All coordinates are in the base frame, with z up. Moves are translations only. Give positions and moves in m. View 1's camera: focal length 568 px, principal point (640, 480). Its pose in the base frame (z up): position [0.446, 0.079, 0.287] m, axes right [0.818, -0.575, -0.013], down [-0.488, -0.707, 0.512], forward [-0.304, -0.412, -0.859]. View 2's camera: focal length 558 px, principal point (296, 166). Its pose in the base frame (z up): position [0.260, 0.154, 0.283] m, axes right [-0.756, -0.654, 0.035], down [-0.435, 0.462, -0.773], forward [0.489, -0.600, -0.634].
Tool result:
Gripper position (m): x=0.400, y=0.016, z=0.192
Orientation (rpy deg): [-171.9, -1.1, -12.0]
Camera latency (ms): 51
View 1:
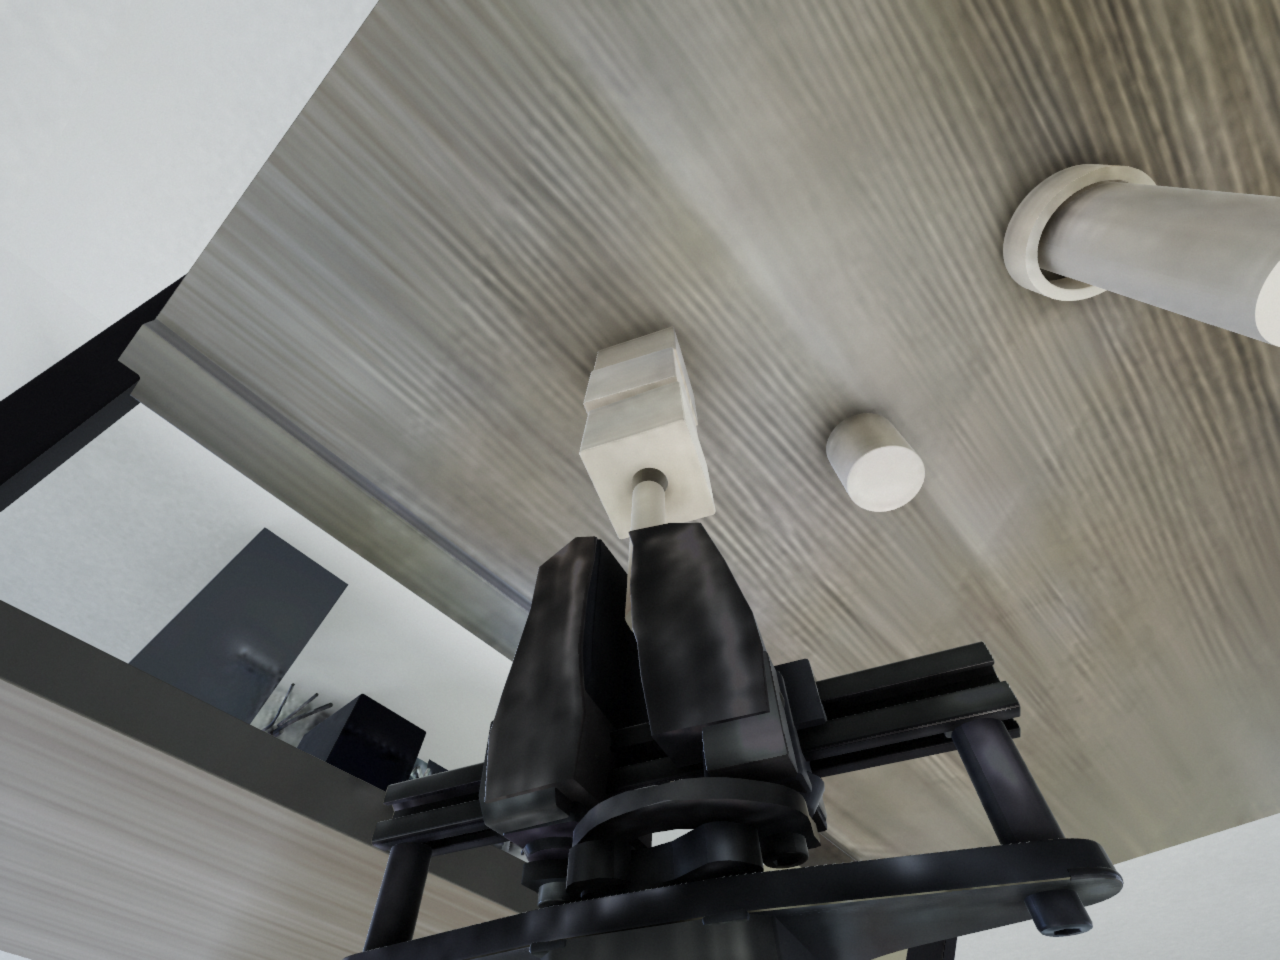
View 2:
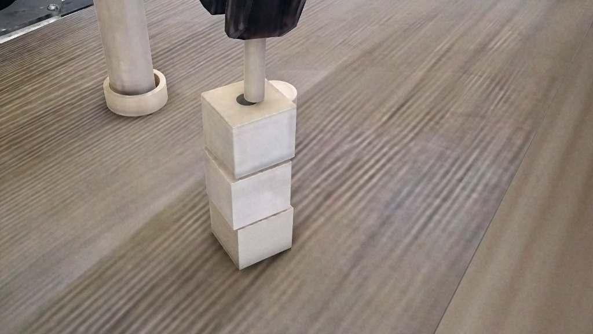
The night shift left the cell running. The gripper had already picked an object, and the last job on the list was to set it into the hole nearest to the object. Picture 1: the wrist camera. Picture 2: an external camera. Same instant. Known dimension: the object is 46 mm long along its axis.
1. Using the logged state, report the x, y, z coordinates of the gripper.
x=0.400, y=0.016, z=0.192

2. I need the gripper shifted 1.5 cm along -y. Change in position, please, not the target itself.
x=0.000, y=-0.015, z=0.000

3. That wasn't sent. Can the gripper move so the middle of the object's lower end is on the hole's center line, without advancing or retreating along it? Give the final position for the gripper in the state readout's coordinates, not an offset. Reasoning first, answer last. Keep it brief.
Now at x=0.400, y=0.016, z=0.192
Move by x=0.002, y=0.002, z=0.000
x: 0.400 + 0.002 = 0.402
y: 0.016 + 0.002 = 0.018
z: 0.192 + 0.000 = 0.192
Answer: x=0.402, y=0.018, z=0.192
